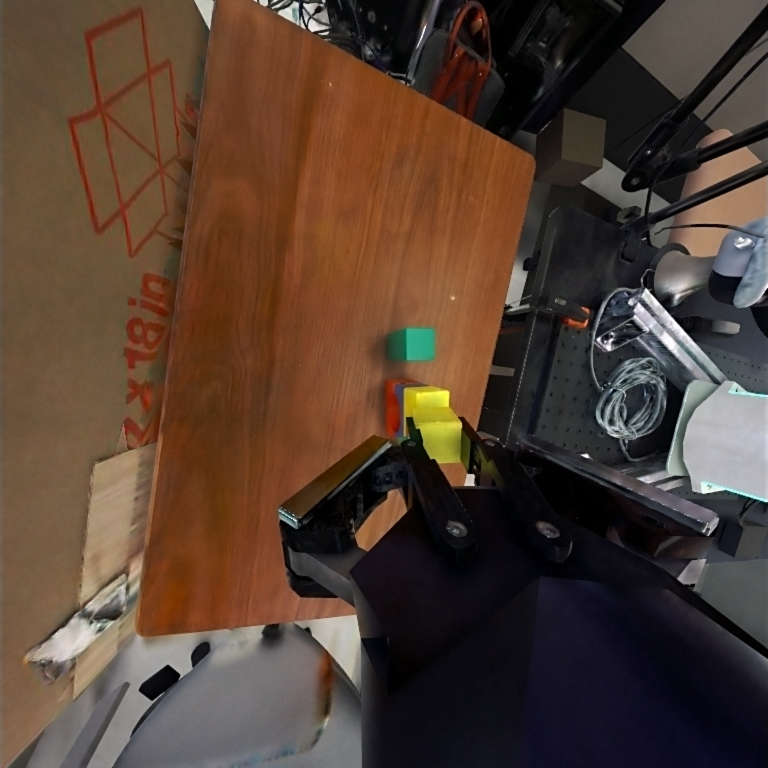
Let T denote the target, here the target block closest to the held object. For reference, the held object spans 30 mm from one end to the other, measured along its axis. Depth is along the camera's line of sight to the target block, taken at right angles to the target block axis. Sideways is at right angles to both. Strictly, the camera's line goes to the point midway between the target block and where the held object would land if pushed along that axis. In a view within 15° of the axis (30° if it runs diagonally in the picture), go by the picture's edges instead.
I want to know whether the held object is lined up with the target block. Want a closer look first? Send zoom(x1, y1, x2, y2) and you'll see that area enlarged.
zoom(360, 340, 520, 500)
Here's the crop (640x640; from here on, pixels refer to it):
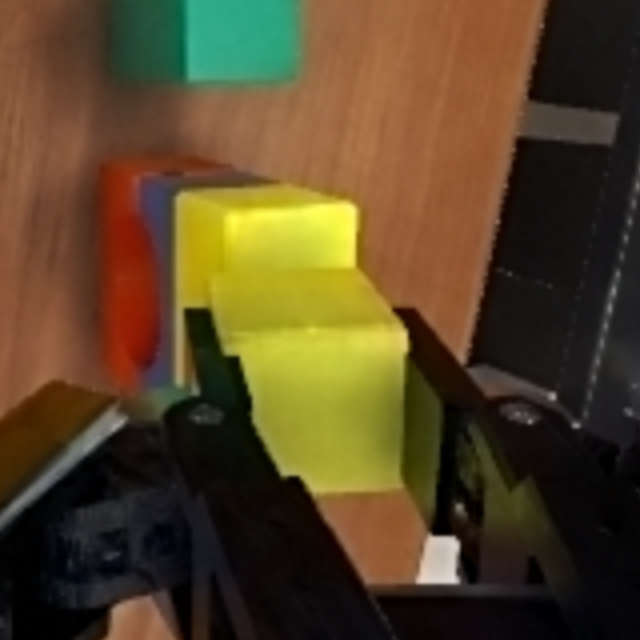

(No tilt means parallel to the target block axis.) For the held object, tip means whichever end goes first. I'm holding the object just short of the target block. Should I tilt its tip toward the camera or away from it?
Toward the camera.

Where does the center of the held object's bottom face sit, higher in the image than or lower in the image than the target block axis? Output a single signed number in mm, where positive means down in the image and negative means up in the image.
-1.8

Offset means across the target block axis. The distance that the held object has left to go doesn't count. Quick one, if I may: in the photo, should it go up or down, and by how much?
Down, 1.8 mm

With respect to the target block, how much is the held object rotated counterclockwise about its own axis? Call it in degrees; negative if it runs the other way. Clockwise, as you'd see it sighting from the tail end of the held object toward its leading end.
4

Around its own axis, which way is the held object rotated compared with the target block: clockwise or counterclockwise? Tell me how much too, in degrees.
4 deg counterclockwise

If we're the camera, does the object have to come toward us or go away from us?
away from us

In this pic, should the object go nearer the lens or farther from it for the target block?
Farther

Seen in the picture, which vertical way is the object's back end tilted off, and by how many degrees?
Down, 14°

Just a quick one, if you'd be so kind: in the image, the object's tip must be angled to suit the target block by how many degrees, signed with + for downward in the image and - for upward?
+14°

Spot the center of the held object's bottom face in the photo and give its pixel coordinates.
(283, 339)

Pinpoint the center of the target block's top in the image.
(291, 356)

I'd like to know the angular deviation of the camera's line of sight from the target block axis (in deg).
32

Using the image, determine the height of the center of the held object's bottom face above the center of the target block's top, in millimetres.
7.6

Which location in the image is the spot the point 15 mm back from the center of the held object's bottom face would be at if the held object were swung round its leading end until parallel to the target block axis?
(322, 364)

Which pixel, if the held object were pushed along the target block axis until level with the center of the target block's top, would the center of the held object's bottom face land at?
(266, 328)
